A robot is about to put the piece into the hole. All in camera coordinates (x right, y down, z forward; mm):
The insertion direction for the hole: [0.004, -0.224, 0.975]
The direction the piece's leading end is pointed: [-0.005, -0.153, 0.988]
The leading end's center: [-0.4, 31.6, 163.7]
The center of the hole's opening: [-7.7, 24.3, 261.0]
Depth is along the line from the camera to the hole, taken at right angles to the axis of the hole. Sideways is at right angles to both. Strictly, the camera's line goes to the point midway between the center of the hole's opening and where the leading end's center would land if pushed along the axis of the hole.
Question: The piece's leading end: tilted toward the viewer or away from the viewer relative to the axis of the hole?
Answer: away

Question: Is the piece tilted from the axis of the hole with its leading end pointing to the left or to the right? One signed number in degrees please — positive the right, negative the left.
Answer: 0

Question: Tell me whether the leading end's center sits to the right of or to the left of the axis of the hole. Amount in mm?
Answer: 6.7 mm right

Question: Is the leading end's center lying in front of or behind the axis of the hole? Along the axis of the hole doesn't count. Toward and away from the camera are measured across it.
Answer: in front
